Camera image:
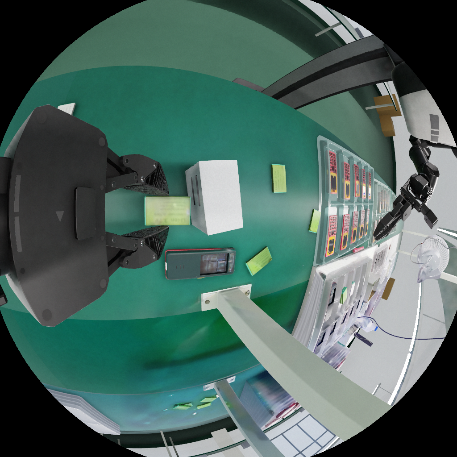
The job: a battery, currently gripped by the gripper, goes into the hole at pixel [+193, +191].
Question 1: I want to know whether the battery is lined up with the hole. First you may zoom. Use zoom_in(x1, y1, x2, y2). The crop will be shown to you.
zoom_in(120, 160, 230, 270)
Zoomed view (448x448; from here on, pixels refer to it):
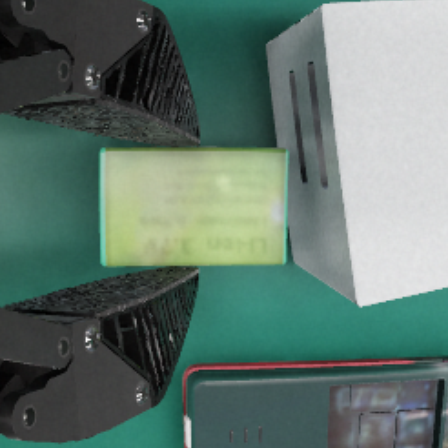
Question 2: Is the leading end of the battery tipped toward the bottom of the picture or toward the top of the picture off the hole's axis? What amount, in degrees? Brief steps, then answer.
Leading end at (286, 206)
50 mm back along its center line: (120, 206)
If it were straight, that would be at (121, 237)
The difference has a component of 29.4 px toward the top of the picture
At about 3.46 px/mm, that's 29.4 / 3.46 = 8.5 mm
Its rear end leans asin(8.5 / 50) = 10° that way, so its leading end points toward the bottom of the picture
Answer: Down, 10 degrees
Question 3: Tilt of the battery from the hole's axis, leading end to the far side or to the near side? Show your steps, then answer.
If it were straight, the battery would be seen about 78° from end-on
It's seen about 84° from end-on
Its rear end leans 84 - 78 = 6° to the far side, so its leading end points to the near side
Answer: Near side
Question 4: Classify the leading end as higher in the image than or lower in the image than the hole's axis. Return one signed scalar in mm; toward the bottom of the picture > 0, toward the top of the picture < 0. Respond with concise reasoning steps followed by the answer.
Leading end at (286, 206), hole at (297, 127)
Gap along the axis ≈ 10.0 mm
Pushed straight in, it lands at (318, 200)
Its miss has a component of 75.6 px toward the bottom of the picture
Scale that way ≈ 3.21 px/mm
Offset = 75.6 / 3.21 = 23.6 mm
Answer: 23.6
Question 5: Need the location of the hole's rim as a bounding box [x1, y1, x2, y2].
[288, 69, 307, 185]
